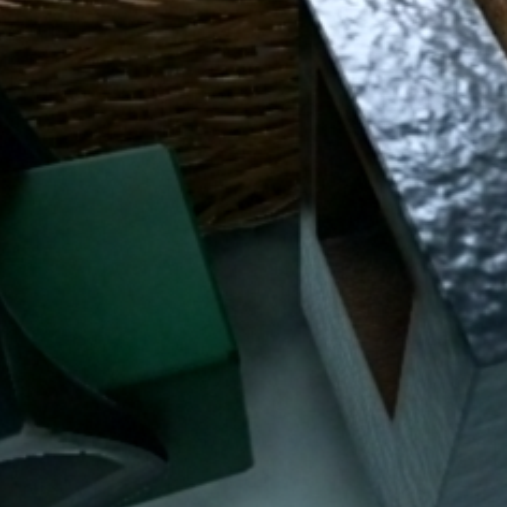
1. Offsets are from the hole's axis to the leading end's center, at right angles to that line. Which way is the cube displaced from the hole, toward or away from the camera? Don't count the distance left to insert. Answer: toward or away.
away

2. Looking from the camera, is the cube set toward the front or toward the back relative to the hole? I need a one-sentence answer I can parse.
It is set toward the back.

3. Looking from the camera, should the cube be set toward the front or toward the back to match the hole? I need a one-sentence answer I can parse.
It should be set toward the front.

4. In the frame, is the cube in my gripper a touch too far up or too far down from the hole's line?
down

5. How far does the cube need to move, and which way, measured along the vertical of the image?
4.6 mm toward the top
